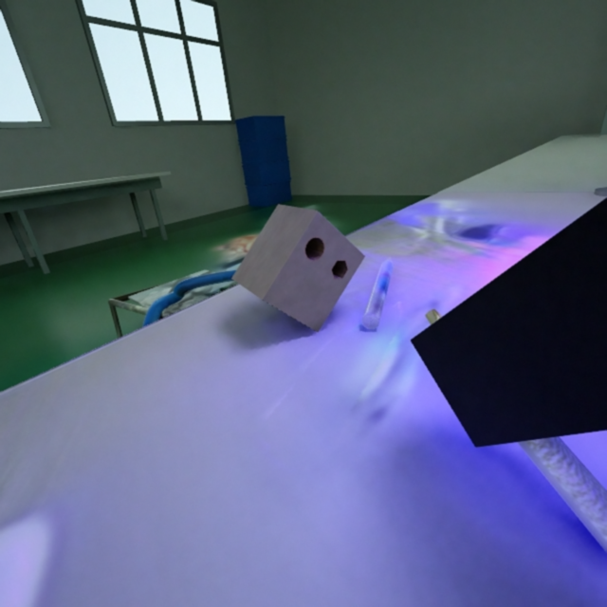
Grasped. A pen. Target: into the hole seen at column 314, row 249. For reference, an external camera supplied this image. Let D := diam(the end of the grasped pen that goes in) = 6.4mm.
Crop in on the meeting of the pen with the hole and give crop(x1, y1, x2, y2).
crop(250, 180, 490, 420)
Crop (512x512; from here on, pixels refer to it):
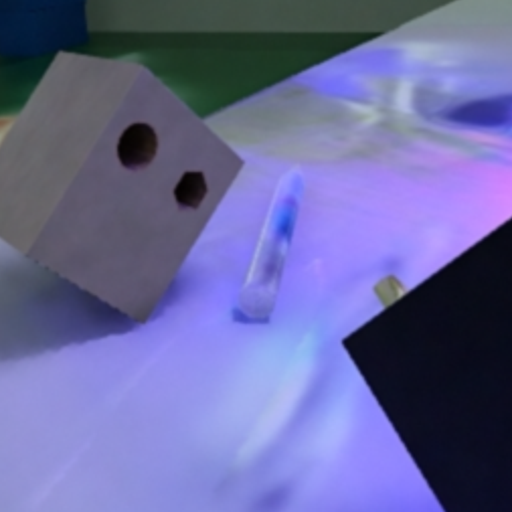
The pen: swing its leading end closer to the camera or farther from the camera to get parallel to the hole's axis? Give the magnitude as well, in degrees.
Farther, 16.5°
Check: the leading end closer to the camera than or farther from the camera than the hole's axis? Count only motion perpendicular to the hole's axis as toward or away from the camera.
Closer
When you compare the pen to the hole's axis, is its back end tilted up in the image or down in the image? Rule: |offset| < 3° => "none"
Down
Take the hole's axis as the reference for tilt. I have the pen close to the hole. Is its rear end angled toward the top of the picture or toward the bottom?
Bottom
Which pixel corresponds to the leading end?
(380, 279)
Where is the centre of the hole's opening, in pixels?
(137, 146)
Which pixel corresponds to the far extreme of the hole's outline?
(155, 153)
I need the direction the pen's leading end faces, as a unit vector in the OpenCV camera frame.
[-0.48, -0.76, 0.44]
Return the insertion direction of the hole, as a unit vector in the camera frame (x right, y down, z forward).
[-0.53, -0.31, 0.79]
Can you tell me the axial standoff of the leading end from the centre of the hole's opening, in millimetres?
64.5 mm
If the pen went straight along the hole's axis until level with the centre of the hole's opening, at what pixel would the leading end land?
(118, 175)
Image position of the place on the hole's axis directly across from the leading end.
(408, 235)
